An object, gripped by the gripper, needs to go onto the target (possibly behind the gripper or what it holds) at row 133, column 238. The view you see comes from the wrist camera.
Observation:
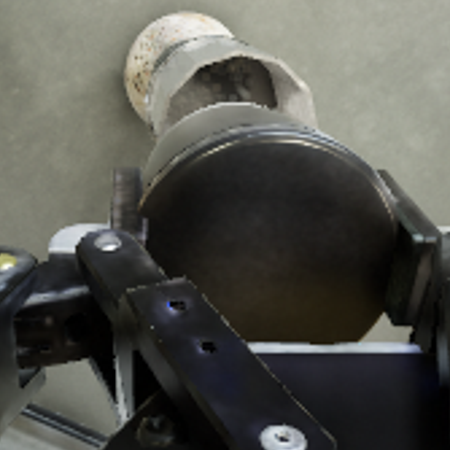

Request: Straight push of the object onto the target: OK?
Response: Not yet. Swing the object's tail end 2 deg right and 2 deg up in the image, pivoting on its leading end. Shift the object 6 mm right and 12 mm up in the image. Then slide it straight on.
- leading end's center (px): (230, 190)
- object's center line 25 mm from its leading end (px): (244, 222)
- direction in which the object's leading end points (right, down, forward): [-0.01, -0.38, 0.93]
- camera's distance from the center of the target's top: 21.1 cm
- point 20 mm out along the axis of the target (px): (251, 148)
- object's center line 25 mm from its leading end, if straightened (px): (247, 219)
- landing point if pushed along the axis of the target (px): (218, 171)
